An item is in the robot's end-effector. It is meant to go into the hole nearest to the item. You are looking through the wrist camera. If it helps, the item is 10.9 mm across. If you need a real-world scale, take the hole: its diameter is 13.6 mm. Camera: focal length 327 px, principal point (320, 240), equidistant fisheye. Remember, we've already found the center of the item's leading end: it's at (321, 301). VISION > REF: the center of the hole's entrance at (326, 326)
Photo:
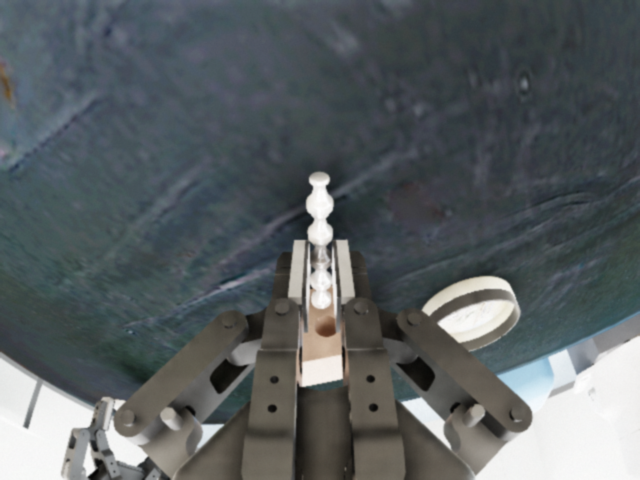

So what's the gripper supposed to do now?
Shift the item 3.2 mm right and 13.3 mm towards the camera. Then push it straight in.
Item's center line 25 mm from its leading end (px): (320, 271)
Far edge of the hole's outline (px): (326, 315)
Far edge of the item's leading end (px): (321, 293)
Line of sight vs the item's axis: 35.8°
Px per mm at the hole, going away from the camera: 1.6
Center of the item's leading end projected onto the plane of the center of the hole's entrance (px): (321, 306)
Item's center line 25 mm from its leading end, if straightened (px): (321, 271)
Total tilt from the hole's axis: 1.0°
